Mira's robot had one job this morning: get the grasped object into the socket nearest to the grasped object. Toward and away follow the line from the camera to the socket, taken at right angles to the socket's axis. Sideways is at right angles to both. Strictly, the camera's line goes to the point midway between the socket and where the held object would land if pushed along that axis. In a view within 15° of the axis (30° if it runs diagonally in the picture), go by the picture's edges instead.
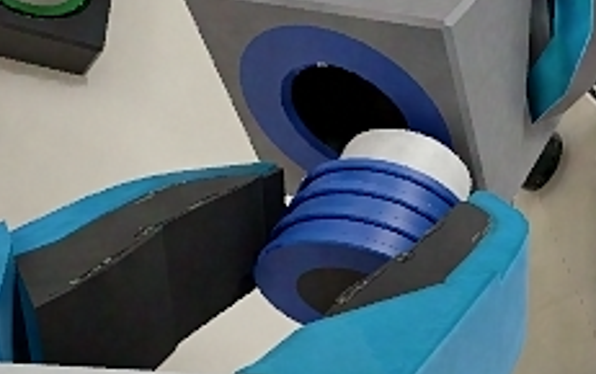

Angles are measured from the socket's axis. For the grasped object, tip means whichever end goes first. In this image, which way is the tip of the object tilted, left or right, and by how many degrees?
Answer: Left, 10 degrees
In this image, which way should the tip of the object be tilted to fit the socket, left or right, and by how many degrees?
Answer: Right, 10 degrees
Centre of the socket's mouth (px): (346, 121)
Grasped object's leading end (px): (409, 169)
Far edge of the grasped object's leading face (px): (383, 198)
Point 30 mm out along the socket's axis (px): (272, 201)
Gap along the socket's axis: 4.1 mm
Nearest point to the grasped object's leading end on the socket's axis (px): (337, 131)
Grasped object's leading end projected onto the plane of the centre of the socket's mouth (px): (417, 159)
